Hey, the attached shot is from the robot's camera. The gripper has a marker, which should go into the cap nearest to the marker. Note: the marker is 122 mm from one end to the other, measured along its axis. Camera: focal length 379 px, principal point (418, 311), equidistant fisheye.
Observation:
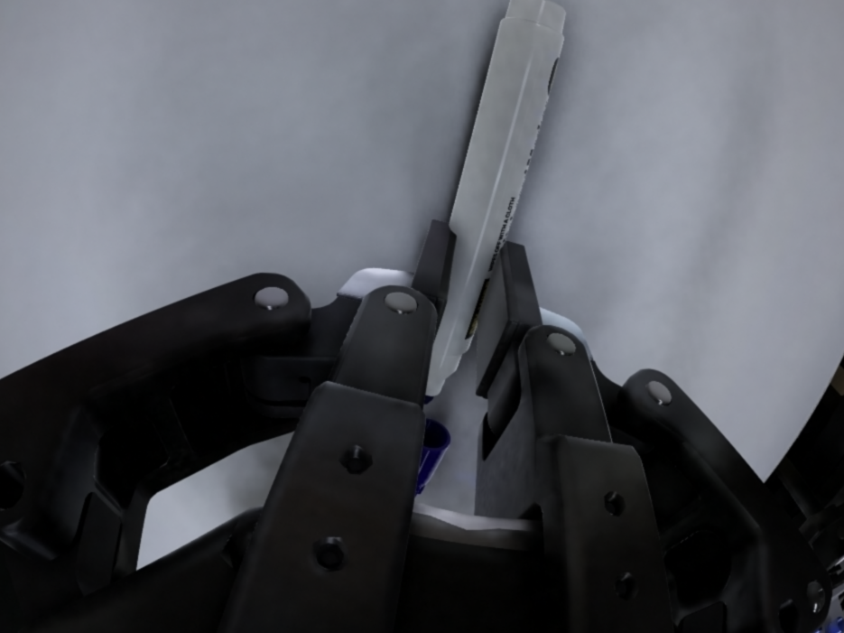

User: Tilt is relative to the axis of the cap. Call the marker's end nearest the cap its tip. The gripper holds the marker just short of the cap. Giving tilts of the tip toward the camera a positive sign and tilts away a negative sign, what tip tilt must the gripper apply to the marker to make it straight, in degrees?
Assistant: +5°
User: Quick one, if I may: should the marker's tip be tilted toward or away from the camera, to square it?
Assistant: Toward
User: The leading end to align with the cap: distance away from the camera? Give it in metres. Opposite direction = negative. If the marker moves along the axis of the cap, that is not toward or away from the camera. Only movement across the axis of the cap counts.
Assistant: -0.003
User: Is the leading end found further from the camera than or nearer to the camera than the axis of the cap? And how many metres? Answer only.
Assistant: Further, 0.003 m
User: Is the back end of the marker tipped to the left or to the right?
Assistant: left
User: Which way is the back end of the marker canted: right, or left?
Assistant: It's canted left.
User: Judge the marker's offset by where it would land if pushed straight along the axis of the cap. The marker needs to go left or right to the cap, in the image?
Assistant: Right
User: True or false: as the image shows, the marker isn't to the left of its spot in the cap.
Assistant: False
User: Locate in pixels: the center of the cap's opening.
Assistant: (429, 433)
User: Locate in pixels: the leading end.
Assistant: (425, 403)
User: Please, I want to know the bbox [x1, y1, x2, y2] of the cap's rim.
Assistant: [411, 420, 447, 448]
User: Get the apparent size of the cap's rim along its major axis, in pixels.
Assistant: 37 px
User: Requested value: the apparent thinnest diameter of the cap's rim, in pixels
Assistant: 26 px
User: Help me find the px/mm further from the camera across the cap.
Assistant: 2.0
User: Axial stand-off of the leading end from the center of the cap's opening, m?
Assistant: 0.010 m
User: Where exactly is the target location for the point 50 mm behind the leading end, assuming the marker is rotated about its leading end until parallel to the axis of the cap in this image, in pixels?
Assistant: (475, 273)
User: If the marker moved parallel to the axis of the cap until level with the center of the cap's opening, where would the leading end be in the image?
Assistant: (417, 422)
